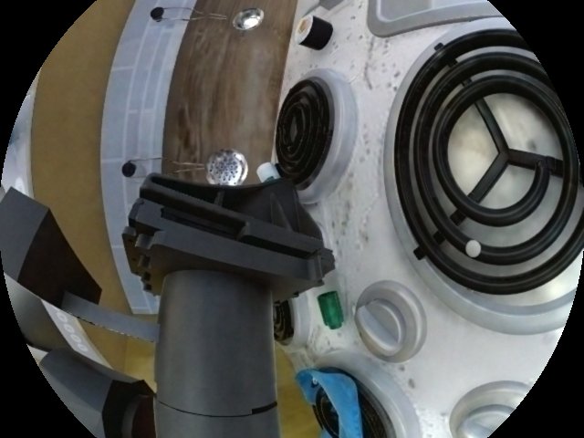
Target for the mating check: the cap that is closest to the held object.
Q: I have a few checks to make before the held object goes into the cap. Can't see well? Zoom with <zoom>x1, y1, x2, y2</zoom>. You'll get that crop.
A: <zoom>280, 240, 380, 340</zoom>
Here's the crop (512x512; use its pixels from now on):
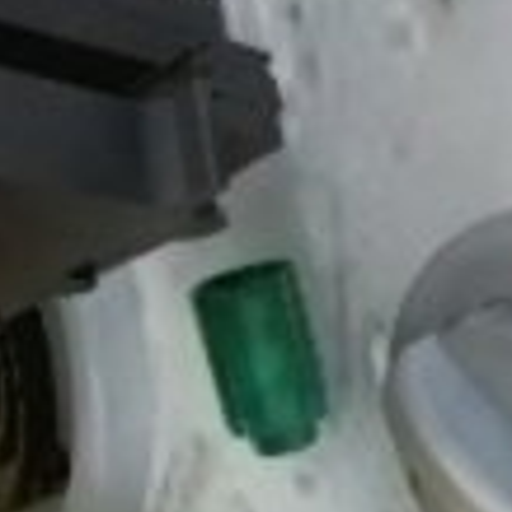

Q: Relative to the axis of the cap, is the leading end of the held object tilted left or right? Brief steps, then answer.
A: Leading end at (219, 231)
10 mm back along its center line: (189, 169)
If it were straight, that would be at (202, 164)
The difference has a component of 14.4 px left
At about 7.05 px/mm, that's 14.4 / 7.05 = 2.0 mm
Its tail end leans asin(2.0 / 10) = 12° that way, so its leading end points right
So: right
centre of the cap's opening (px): (244, 275)
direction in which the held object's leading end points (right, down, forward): [0.41, 0.84, -0.36]
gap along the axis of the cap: 7.8 mm
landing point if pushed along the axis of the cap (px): (233, 282)
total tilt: 14°
